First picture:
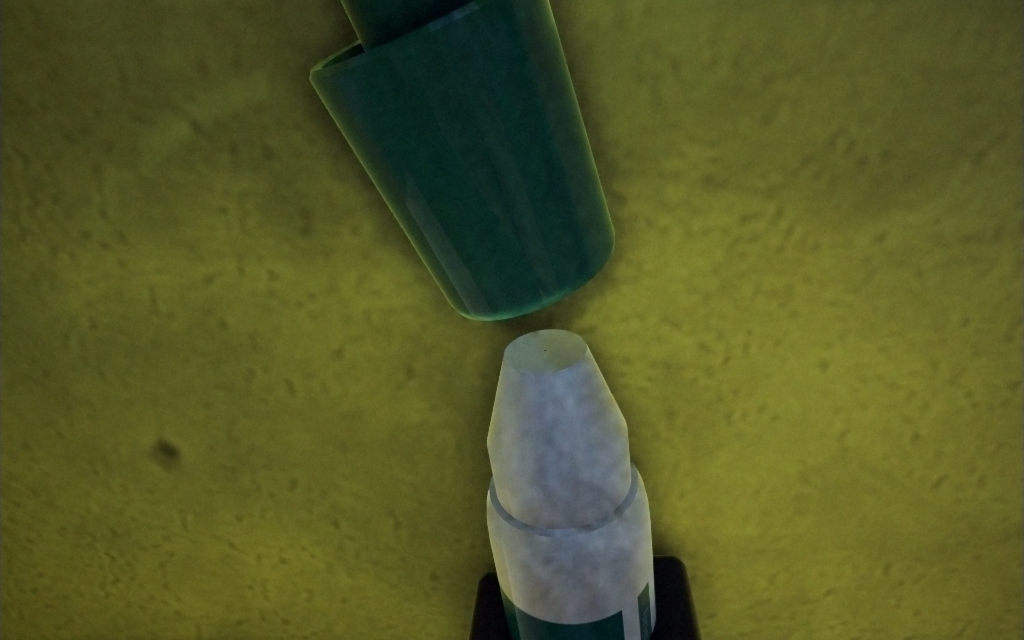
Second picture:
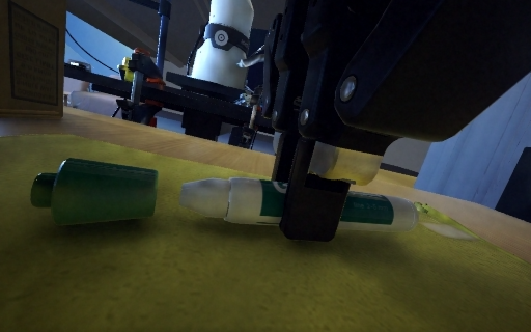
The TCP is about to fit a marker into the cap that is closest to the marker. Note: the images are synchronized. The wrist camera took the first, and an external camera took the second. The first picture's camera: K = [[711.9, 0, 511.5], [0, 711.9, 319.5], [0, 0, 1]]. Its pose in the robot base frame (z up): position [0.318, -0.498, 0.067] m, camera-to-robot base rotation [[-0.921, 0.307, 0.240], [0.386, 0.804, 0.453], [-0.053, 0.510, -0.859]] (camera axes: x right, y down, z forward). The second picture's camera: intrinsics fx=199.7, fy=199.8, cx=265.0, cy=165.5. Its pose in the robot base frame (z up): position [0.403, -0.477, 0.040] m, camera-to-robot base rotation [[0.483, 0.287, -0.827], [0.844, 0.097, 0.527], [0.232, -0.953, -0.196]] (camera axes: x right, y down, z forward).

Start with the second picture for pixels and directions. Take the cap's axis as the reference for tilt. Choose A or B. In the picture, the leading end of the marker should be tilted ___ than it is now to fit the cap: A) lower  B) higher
A
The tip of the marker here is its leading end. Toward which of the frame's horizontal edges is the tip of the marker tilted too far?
Toward the top edge
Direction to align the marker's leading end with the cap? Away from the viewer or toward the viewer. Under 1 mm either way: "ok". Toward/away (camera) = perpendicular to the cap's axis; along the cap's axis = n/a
Away
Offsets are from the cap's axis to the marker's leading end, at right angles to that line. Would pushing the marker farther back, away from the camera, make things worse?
No
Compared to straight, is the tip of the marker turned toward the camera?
No
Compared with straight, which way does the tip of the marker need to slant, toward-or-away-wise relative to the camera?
Toward the camera
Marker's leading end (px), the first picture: [545, 350]
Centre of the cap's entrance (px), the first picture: [532, 269]
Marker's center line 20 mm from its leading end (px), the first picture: [566, 505]
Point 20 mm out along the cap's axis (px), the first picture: [604, 430]
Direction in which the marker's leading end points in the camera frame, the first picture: [-0.14, -0.87, -0.48]
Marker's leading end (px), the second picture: [181, 194]
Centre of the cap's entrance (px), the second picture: [154, 193]
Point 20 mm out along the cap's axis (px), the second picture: [211, 194]
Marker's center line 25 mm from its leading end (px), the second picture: [248, 200]
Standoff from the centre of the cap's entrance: 8.2 mm
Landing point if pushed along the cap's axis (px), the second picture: [155, 193]
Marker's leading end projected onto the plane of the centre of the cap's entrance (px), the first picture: [512, 279]
